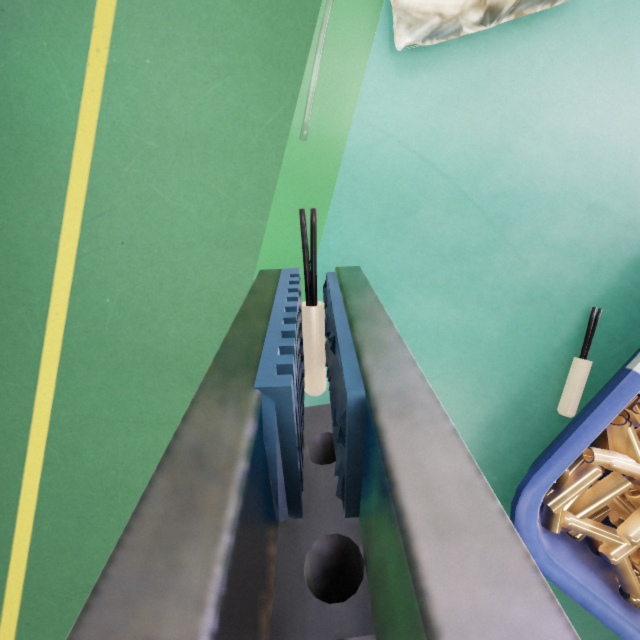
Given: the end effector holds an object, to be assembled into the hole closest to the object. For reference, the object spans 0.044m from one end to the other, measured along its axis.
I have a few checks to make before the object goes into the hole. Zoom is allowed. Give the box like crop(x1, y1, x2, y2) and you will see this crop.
crop(210, 270, 450, 510)
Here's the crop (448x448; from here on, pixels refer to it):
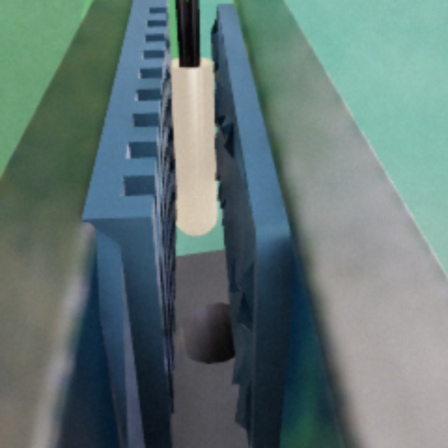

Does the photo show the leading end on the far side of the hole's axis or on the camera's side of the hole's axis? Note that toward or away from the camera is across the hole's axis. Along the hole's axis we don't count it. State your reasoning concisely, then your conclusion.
Leading end at [196, 228], hole at [215, 331]
Gap along the axis ≈ 19.2 mm
Pushed straight in, it lands at [215, 336]
Its miss has a component of 4.9 px towards the camera
Scale that way ≈ 5.1 px/mm
Offset = 4.9 / 5.1 = 1.0 mm
Answer: camera's side

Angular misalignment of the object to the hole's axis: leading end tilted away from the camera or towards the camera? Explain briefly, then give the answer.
If it were straight, the object would be seen about 55° from end-on
It's seen about 59° from end-on
Its back end leans 59 - 55 = 4° away from the camera, so its leading end points towards the camera
Answer: towards
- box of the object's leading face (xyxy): [175, 217, 217, 239]
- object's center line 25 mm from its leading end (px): [189, 47]
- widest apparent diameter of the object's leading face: 42 px
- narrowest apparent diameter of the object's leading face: 22 px
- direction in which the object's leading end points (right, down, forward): [0.03, 0.95, 0.30]
